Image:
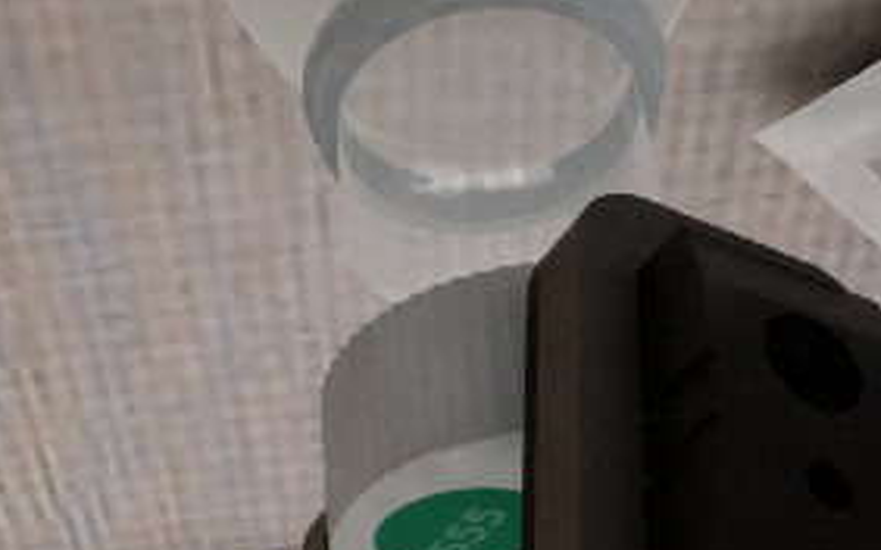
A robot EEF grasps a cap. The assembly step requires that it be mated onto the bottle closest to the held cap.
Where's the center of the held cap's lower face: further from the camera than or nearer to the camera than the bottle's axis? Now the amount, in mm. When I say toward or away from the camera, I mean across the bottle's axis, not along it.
nearer, 2 mm
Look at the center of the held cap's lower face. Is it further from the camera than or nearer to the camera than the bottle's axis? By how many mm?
nearer, 2 mm
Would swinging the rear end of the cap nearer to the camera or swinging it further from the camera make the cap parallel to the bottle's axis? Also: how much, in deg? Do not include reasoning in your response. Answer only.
nearer, 4°
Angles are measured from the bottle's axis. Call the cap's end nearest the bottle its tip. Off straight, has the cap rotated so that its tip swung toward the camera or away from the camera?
Toward the camera
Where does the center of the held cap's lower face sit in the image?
(533, 381)
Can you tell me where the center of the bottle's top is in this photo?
(502, 224)
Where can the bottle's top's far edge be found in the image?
(518, 322)
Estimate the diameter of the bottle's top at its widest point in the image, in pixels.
325 px
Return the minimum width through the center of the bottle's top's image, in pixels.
210 px
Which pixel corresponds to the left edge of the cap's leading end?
(323, 412)
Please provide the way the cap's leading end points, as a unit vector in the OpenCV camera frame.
[-0.08, -0.74, 0.67]
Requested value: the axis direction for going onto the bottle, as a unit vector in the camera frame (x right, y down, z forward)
[-0.07, -0.68, 0.73]
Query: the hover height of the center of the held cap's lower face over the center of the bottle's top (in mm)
17 mm
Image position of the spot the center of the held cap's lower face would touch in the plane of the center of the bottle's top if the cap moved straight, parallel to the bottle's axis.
(504, 204)
